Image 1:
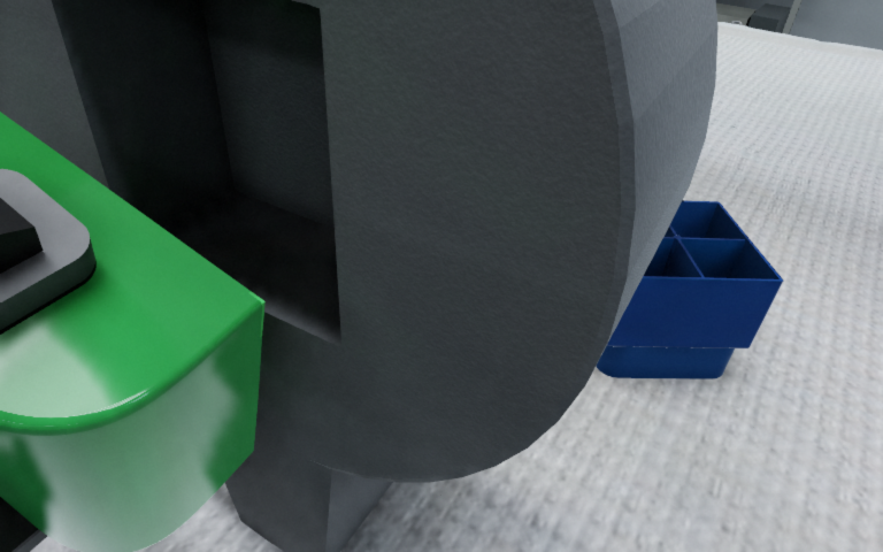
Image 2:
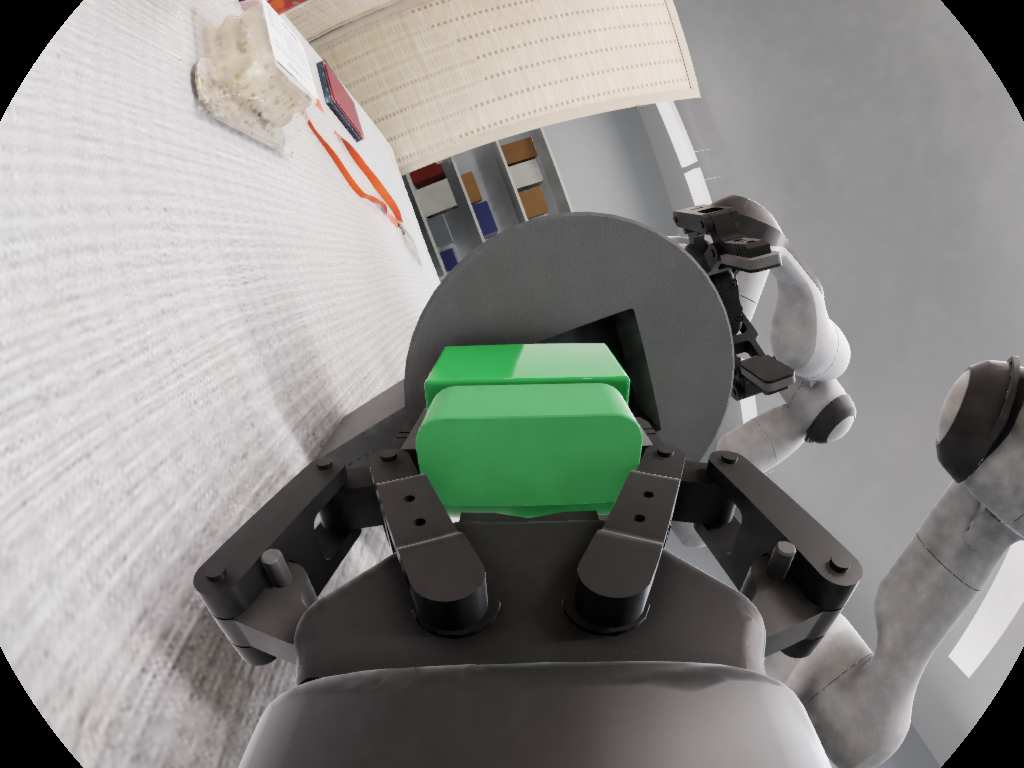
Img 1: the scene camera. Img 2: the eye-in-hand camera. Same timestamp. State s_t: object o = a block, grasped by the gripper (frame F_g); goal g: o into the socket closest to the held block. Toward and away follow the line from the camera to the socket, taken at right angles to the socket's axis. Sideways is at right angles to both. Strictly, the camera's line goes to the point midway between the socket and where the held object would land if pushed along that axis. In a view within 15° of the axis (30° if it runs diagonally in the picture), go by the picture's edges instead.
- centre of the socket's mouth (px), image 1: (197,159)
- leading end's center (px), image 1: (138,302)
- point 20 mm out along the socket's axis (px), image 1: (102,202)
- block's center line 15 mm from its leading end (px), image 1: (72,351)
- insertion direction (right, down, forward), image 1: [0.50, -0.49, 0.71]
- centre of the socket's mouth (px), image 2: (586,397)
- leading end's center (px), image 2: (526,418)
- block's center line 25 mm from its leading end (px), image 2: (528,450)
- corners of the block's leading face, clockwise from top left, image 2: (443,346), (607,342), (597,478), (457,481)
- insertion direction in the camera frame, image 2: [-0.09, -0.33, 0.94]
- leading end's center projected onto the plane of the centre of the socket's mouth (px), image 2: (522,404)
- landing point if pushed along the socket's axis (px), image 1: (196,267)
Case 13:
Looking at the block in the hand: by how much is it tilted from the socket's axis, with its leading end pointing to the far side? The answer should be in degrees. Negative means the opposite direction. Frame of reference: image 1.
-4
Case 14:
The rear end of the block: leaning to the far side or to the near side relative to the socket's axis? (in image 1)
far side
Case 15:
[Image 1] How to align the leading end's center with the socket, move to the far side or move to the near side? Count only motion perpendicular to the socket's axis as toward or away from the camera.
near side
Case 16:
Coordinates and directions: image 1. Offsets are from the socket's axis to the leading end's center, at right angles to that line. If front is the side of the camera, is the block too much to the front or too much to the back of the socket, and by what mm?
Too much to the back, 22.7 mm.
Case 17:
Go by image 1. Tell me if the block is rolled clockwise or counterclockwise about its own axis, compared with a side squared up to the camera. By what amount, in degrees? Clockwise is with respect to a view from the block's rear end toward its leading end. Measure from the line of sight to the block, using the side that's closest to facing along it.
30° counterclockwise
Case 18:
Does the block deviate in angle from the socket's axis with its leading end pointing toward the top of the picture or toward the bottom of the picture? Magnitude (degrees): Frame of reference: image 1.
5° up
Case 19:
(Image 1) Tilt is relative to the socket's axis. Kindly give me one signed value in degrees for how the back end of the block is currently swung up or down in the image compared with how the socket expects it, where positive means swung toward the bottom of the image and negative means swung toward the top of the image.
+5°
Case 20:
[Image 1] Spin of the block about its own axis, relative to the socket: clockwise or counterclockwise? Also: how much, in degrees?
18° clockwise
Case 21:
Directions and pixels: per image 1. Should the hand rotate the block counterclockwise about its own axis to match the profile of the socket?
yes
